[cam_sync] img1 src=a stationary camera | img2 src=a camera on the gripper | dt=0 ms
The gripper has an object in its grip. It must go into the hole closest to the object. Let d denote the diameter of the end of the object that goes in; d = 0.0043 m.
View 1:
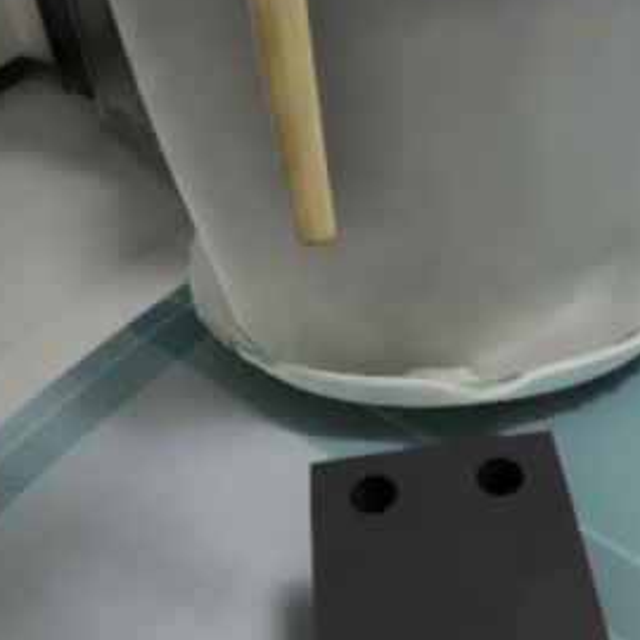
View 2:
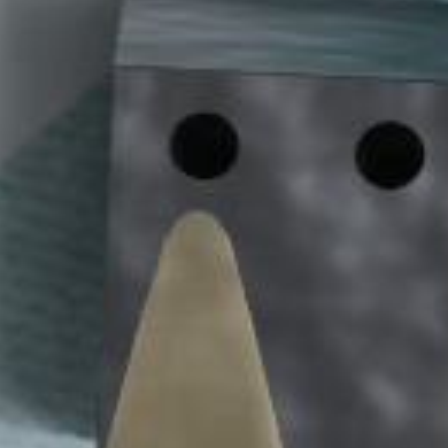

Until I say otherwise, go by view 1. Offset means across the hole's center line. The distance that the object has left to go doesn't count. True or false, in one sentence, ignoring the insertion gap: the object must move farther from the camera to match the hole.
False, it must not move farther from the camera.
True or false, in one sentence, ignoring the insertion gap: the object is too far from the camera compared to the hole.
True, it is too far from the camera.
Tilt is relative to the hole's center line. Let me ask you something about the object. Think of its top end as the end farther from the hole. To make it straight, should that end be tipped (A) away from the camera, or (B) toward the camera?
B
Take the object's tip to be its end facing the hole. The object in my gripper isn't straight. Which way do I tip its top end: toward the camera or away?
Toward the camera.
